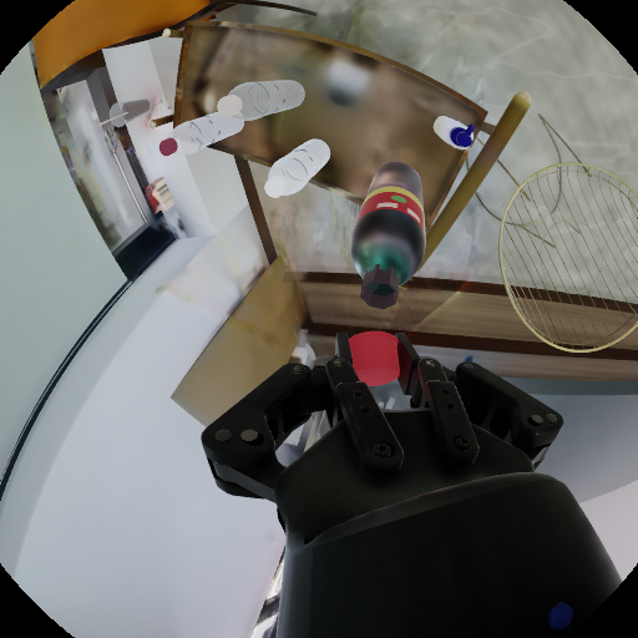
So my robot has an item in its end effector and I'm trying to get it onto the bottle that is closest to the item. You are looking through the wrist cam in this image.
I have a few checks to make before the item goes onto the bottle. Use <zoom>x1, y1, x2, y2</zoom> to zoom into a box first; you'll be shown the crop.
<zoom>300, 250, 480, 430</zoom>
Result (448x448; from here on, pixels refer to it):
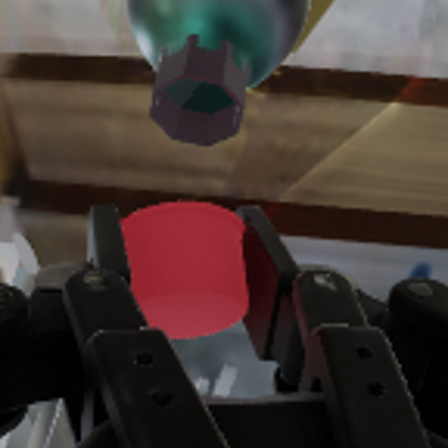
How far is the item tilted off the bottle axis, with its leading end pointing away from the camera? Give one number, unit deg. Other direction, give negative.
-7
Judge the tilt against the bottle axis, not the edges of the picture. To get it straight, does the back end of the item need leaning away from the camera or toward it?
Toward the camera
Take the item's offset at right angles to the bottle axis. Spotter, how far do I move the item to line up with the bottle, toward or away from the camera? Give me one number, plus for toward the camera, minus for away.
+10.0 mm
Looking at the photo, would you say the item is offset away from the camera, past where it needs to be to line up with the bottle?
Yes
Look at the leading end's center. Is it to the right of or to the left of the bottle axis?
right
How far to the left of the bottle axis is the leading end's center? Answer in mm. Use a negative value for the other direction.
-1.4
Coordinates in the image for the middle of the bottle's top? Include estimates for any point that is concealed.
x=195, y=112
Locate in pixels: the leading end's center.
x=177, y=236
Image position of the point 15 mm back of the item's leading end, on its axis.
x=182, y=293
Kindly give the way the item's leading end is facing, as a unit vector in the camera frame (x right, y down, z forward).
[0.03, -0.82, 0.57]
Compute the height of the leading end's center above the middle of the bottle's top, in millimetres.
33.7
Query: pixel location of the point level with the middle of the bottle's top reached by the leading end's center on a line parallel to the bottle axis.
x=196, y=139
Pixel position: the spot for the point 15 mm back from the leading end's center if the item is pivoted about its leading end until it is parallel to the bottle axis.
x=167, y=288
